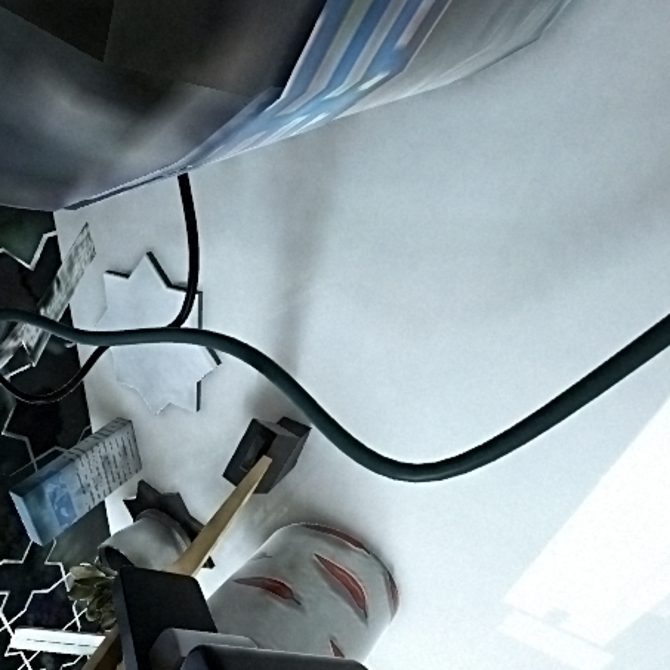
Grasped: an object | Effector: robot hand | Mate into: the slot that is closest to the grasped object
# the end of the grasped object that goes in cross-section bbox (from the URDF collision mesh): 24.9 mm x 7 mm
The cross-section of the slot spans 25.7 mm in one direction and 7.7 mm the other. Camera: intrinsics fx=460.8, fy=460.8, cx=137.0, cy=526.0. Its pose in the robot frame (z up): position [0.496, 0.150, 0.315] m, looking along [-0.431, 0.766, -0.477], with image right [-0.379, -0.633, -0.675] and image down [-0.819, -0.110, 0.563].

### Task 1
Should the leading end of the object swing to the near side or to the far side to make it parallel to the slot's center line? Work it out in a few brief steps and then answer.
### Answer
Leading end at (260, 470)
50 mm back along its center line: (247, 488)
If it were straight, that would be at (220, 467)
The difference has a component of 24.8 px to the near side
At about 1.27 px/mm, that's 24.8 / 1.27 = 19.5 mm
Its back end leans asin(19.5 / 50) = 23° that way, so its leading end points to the far side
=> near side
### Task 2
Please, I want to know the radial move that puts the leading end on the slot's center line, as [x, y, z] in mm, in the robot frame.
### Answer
[10.6, 11.0, -5.8]
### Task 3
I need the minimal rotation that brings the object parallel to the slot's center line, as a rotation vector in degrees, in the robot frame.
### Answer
[-18, 16, 13]
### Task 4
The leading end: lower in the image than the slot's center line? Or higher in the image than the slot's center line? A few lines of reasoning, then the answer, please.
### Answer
Leading end at (260, 470), slot at (252, 454)
Gap along the axis ≈ 4.2 mm
Pushed straight in, it lands at (263, 470)
Its miss has a component of 15.0 px toward the bottom of the picture
Scale that way ≈ 1.34 px/mm
Offset = 15.0 / 1.34 = 11.2 mm
=> lower
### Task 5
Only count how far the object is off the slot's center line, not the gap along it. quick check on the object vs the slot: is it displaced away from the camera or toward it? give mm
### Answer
toward the camera, 11.9 mm
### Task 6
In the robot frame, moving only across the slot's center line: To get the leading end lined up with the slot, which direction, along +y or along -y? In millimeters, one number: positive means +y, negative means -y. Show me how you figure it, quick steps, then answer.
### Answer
Move toward the bottom of the picture ≈ -11.2 mm, along [-0.84, 0.08, 0.54]
Move to the far side ≈ 11.9 mm, along [0.10, 0.99, 0.02]
y: -11.2 × 0.08 + 11.9 × 0.99 = 10.9 mm
=> +10.9
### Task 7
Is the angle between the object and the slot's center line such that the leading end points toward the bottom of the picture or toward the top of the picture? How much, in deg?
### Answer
up, 14°
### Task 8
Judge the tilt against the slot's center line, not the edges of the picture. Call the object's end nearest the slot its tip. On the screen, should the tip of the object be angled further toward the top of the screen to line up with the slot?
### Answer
No
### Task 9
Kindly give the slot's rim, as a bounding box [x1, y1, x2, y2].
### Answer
[240, 436, 264, 471]
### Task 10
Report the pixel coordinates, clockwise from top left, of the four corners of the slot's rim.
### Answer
(256, 436), (264, 441), (247, 471), (240, 466)
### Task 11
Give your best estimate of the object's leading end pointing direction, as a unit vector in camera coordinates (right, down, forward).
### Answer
[0.40, -0.34, 0.85]
